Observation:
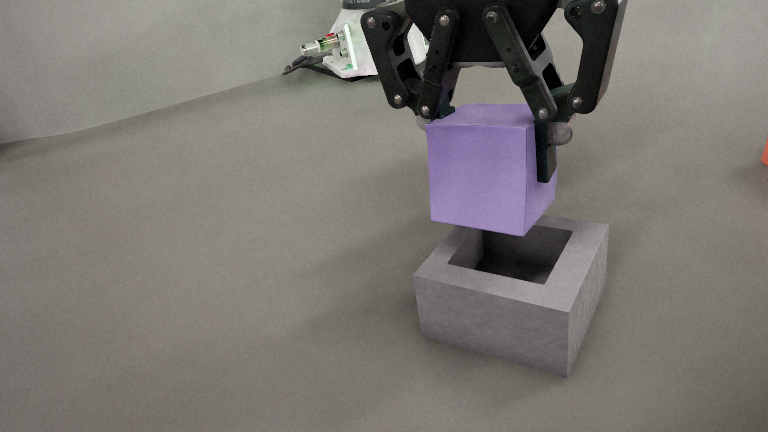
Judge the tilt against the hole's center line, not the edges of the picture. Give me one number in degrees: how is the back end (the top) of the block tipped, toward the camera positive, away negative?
-7°
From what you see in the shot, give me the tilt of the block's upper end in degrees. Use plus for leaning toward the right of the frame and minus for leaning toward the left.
3°
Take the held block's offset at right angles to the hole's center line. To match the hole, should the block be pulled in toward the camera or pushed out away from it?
Pulled in
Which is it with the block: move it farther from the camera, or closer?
Move it closer to the camera, 8 mm.
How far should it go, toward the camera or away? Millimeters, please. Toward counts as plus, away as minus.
+8 mm
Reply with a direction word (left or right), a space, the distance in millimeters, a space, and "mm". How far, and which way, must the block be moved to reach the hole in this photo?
right 10 mm
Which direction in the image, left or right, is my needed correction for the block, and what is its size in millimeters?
Right, 10 mm
